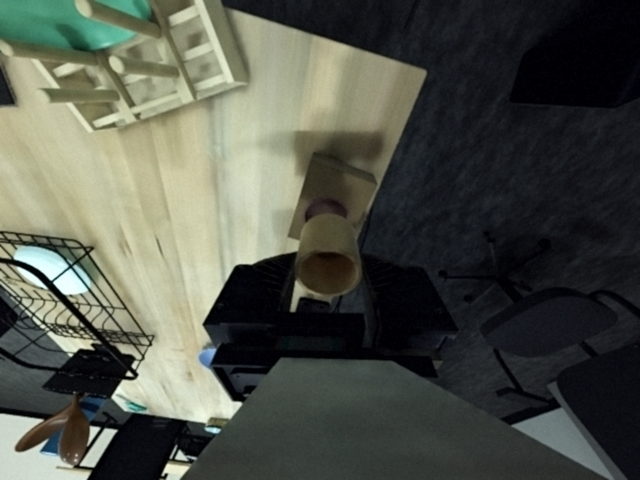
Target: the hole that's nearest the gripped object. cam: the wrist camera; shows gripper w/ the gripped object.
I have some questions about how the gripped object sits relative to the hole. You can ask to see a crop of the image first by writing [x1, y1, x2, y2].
[260, 150, 400, 290]
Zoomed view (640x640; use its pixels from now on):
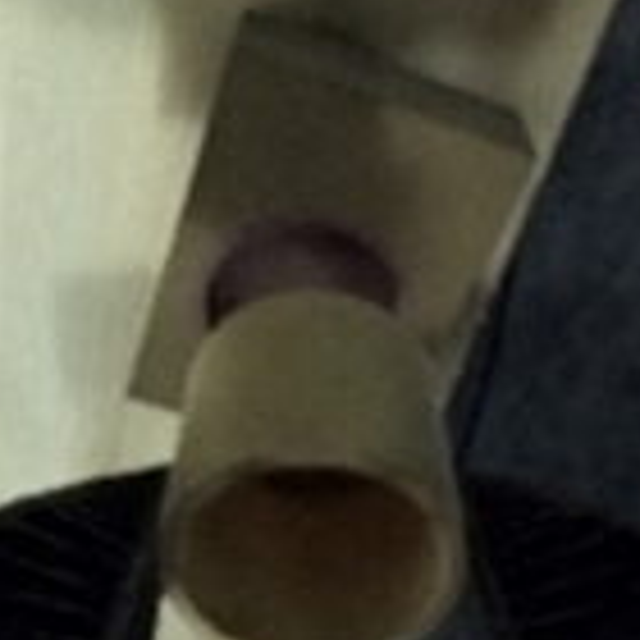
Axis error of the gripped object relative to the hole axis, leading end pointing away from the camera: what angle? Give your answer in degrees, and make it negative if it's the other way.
0
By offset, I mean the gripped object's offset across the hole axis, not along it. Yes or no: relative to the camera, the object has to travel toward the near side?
No
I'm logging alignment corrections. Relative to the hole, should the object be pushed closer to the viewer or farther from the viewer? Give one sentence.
It should be pushed farther from the viewer.
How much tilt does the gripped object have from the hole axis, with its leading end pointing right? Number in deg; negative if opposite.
-2
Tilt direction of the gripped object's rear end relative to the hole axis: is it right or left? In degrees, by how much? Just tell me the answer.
Right, 2 degrees
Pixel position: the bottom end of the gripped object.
(311, 398)
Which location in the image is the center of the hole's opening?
(303, 315)
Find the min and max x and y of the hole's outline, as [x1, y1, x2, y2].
[204, 223, 403, 397]
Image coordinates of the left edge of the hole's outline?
(204, 309)
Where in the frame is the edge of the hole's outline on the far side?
(298, 397)
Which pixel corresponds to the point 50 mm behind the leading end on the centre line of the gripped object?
(310, 545)
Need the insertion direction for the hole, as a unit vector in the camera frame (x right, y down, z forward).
[0.06, -0.58, 0.82]
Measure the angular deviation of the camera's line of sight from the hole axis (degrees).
29 degrees
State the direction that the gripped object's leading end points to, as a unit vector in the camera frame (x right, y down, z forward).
[0.04, -0.58, 0.81]
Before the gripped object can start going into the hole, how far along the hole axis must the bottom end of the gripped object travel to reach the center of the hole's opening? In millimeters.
Can't tell exactly from this far: roughly 44 to 73 mm. A closer look would help.
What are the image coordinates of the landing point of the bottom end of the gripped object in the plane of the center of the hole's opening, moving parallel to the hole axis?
(318, 277)
